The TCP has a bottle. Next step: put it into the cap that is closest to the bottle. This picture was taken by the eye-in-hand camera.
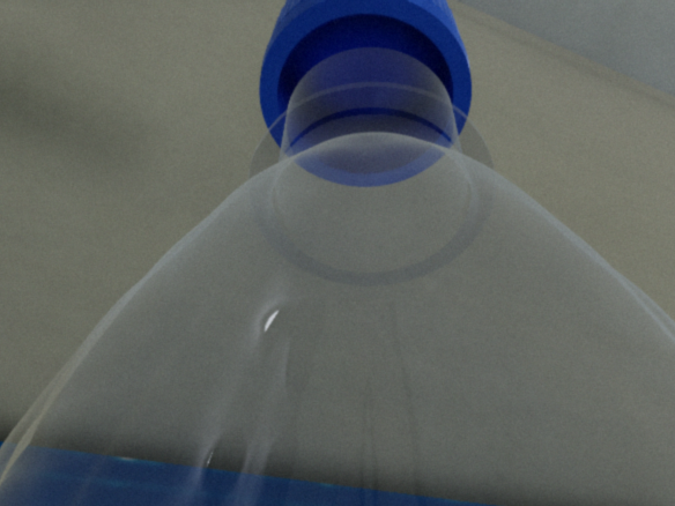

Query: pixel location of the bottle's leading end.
x=369, y=128
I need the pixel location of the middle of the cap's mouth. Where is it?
x=365, y=101
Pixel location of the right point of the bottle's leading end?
x=453, y=127
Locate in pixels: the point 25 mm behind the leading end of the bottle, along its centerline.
x=372, y=238
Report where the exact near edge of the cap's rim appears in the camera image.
x=365, y=12
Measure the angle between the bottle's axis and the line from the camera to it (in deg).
31.3
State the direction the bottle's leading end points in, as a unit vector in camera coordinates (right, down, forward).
[0.00, -0.71, 0.71]
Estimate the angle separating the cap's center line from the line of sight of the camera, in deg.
29.6
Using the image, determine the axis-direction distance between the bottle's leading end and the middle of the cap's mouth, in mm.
1.7
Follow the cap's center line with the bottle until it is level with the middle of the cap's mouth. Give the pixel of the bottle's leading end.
x=369, y=122
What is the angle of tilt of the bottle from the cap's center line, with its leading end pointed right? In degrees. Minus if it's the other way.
-0.8
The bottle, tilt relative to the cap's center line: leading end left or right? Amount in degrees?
0.8 degrees left
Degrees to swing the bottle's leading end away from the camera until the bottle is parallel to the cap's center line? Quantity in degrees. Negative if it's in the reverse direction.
-0.7
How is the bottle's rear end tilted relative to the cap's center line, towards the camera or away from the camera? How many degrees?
0.7 degrees towards
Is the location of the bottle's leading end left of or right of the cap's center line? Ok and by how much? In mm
0.7 mm right
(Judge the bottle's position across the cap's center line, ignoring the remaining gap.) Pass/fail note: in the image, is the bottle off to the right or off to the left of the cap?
Off to the right
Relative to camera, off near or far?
Far
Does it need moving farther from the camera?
No.
